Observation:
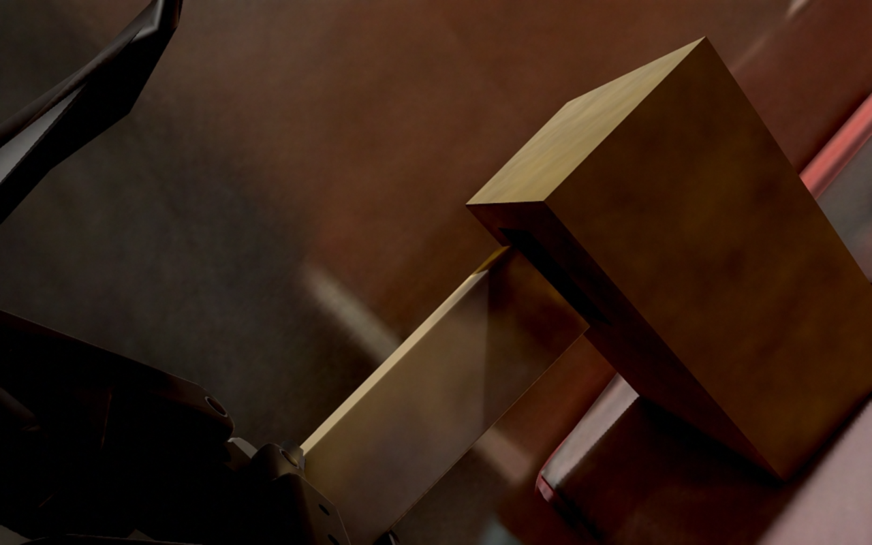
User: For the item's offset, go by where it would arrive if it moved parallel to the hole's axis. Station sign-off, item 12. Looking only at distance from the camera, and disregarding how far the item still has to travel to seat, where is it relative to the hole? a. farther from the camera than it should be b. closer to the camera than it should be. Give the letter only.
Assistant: a
